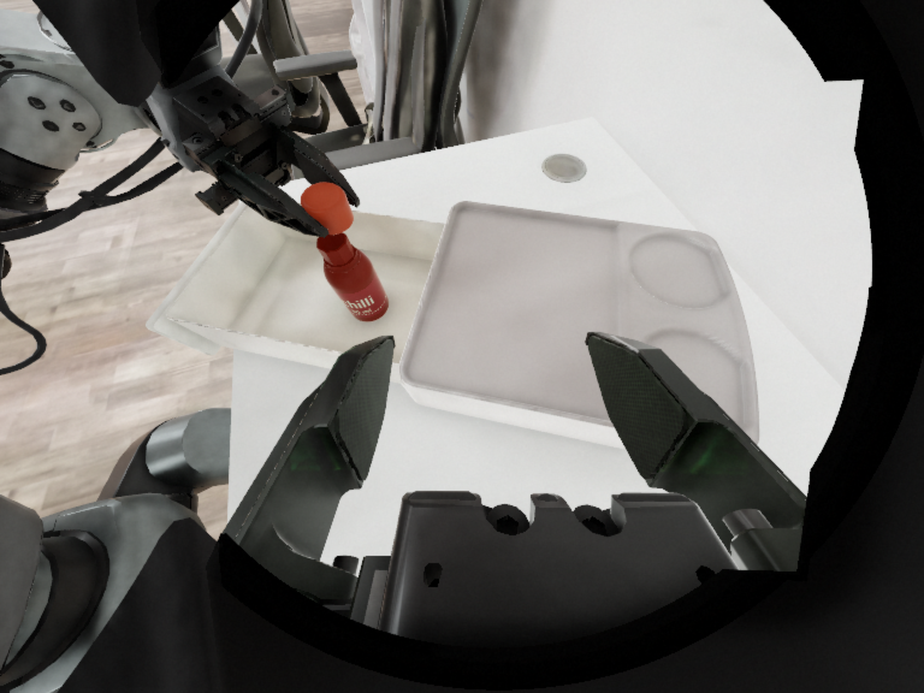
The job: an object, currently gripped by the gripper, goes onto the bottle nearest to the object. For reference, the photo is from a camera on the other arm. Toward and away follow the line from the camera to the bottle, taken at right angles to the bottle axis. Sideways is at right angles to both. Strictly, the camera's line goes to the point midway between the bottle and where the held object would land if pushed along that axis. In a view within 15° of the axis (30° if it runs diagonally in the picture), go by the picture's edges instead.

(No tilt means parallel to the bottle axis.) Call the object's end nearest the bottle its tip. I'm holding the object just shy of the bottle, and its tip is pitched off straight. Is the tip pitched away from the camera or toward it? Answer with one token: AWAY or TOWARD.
AWAY
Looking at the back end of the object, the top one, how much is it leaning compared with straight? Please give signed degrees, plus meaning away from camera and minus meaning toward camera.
-4°
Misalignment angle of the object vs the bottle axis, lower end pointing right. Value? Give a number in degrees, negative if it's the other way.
-2
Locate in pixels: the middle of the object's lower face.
(333, 219)
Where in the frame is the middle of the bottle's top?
(331, 241)
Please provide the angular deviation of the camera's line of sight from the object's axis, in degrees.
49
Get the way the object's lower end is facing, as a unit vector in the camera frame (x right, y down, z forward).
[-0.05, 0.37, 0.93]
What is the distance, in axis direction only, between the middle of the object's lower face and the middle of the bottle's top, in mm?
16.8
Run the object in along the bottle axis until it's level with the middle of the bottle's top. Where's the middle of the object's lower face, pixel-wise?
(342, 236)
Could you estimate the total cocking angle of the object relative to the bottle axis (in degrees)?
5
